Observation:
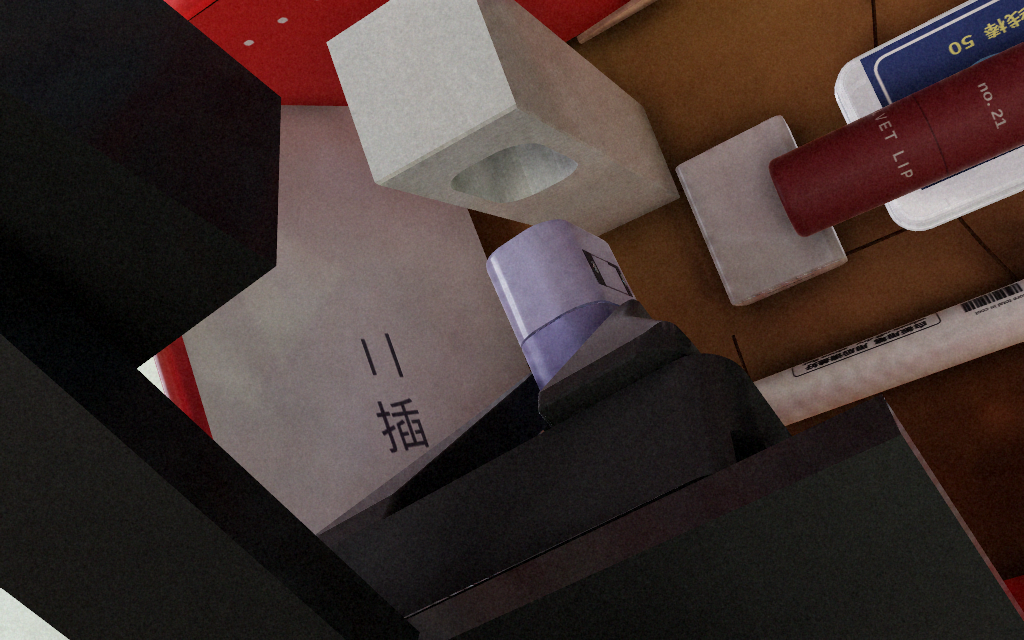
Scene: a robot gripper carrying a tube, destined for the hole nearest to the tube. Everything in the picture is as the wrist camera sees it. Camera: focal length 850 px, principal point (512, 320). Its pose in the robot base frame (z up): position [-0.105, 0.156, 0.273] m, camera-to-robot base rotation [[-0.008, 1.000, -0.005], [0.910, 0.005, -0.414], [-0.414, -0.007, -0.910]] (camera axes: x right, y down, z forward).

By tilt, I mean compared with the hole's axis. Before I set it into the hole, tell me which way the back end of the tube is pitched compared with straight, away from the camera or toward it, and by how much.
Toward the camera by 10°
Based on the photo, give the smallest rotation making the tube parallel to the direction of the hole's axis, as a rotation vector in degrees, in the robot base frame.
[-3, 7, -7]
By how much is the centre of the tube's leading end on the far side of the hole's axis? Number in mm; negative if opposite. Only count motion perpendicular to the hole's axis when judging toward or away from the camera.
0.1
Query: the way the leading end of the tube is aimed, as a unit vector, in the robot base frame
[-0.86, -0.49, -0.14]
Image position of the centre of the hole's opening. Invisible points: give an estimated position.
(517, 175)
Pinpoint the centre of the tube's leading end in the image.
(548, 253)
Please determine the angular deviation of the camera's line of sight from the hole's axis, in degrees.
72 degrees
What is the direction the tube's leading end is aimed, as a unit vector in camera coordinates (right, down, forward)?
[-0.38, -0.86, 0.33]
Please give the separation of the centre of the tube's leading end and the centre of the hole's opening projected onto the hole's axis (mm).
19.7 mm
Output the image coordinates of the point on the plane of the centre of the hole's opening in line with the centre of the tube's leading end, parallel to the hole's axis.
(518, 174)
